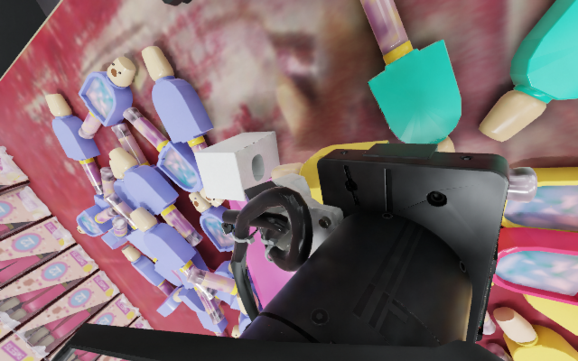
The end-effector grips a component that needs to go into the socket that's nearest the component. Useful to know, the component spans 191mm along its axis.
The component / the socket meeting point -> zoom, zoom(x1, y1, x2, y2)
zoom(240, 120, 340, 220)
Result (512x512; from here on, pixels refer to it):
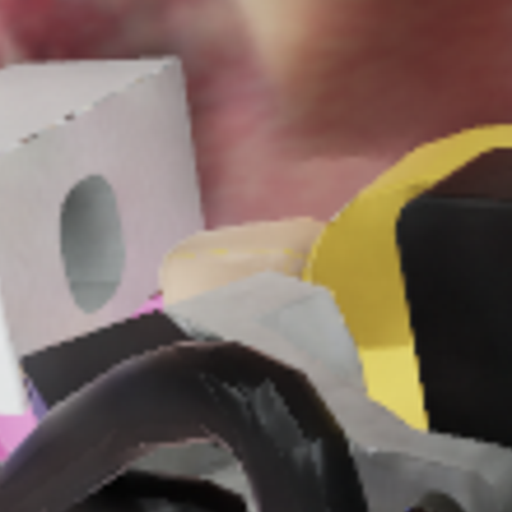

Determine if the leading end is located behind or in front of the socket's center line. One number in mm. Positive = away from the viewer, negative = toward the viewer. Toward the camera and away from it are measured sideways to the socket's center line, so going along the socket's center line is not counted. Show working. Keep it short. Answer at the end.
Leading end at (183, 285), socket at (93, 243)
Gap along the axis ≈ 17.7 mm
Pushed straight in, it lands at (108, 282)
Its miss has a component of 16.3 px away from the viewer
Scale that way ≈ 2.35 px/mm
Offset = 16.3 / 2.35 = 6.9 mm
So: 6.9

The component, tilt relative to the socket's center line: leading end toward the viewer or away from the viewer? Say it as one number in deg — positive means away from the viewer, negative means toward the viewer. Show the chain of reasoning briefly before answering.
If it were straight, the component would be seen about 65° from end-on
It's seen about 53° from end-on
Its rear end leans 65 - 53 = 12° toward the viewer, so its leading end points away from the viewer
So: 12

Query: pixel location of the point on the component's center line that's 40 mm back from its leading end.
(352, 291)

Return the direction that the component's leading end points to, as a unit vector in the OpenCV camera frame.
[-0.83, -0.04, 0.56]

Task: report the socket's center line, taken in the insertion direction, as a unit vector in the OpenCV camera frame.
[-0.93, -0.05, 0.37]

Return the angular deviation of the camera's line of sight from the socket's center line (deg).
60°

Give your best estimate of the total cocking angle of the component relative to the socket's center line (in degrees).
12°
